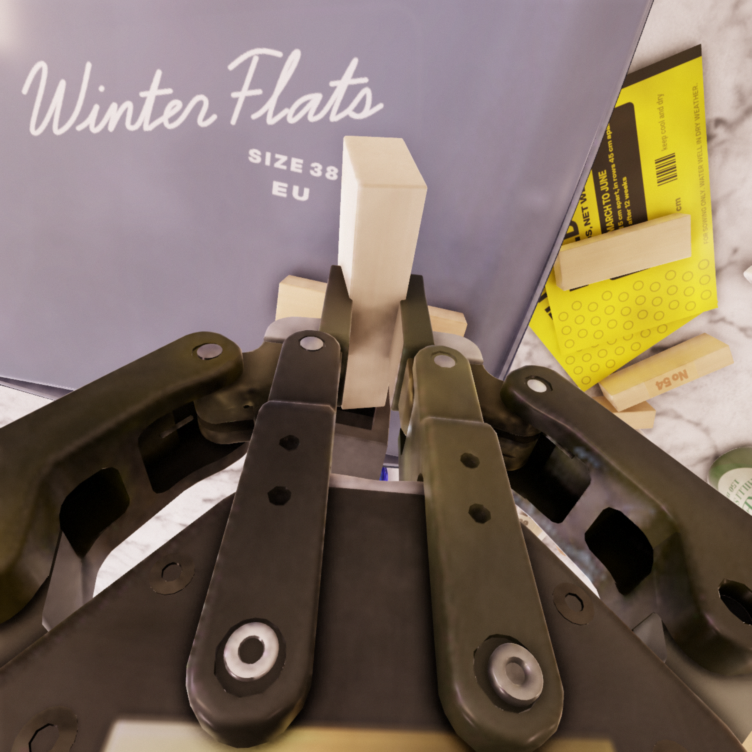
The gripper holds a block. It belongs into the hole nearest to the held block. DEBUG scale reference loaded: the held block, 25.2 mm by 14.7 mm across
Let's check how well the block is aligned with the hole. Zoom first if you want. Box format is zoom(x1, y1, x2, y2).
zoom(170, 110, 560, 500)
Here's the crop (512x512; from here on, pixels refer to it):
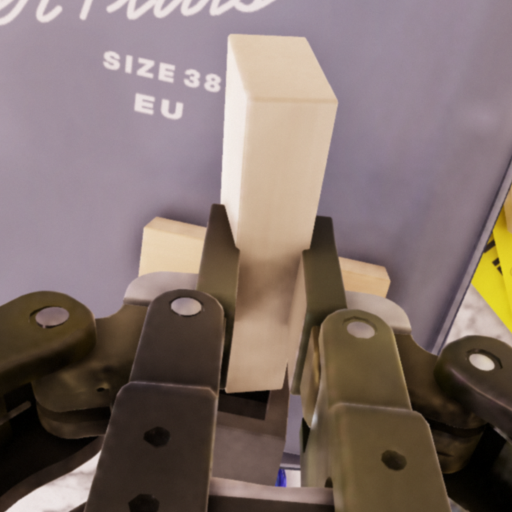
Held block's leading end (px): x=247, y=354
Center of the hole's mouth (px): x=242, y=389
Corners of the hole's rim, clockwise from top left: x=220, y=361, x=274, y=372, x=266, y=420, x=204, y=408
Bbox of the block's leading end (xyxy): [214, 319, 282, 394]
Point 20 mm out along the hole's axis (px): x=255, y=319
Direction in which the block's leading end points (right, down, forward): [-0.10, 0.66, 0.75]
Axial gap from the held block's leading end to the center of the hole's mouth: 7.2 mm
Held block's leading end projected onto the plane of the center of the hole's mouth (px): x=242, y=377
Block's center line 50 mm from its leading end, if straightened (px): x=284, y=162

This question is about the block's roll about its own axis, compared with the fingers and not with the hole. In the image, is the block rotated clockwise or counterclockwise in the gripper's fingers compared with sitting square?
counterclockwise

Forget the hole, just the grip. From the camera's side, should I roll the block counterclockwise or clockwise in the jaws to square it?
clockwise

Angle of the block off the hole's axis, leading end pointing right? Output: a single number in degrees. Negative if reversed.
3

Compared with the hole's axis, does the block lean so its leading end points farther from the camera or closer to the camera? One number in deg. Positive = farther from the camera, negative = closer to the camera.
23

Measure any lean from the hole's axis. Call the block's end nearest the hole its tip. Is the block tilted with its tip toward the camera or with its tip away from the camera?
It's tilted 23° with its tip away from the camera.

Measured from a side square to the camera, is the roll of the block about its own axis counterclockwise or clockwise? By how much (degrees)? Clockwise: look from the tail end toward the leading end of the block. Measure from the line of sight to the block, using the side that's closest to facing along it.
Counterclockwise, 13 deg

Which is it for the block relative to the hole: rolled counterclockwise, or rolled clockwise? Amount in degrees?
Counterclockwise, 17 deg

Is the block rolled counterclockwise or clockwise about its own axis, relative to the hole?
Counterclockwise

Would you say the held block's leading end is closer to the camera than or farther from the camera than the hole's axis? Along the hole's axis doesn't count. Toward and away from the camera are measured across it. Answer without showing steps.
Farther
